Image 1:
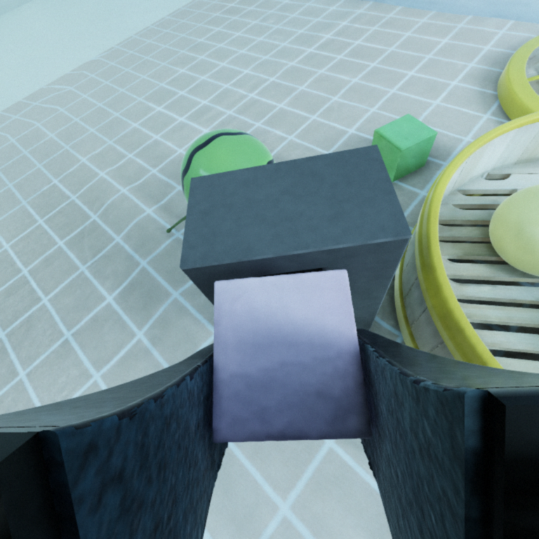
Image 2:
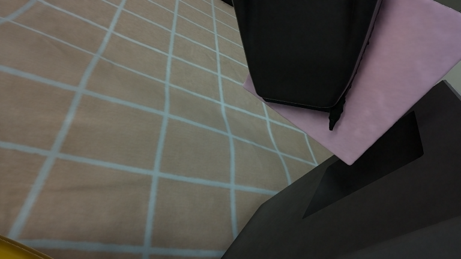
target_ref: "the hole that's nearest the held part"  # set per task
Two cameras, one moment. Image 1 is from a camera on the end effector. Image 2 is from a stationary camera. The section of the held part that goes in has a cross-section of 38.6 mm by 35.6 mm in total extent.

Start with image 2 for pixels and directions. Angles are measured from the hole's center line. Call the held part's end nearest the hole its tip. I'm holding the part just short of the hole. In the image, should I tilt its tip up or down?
Down
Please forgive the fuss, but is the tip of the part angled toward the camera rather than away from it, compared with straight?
Yes
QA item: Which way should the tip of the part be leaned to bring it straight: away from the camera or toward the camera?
The tip should be leaned 5° away from the camera.
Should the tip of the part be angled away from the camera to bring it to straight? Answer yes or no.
yes
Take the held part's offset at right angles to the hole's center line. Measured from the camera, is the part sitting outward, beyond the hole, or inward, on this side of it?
Inward
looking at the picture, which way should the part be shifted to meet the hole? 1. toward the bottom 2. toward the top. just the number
1
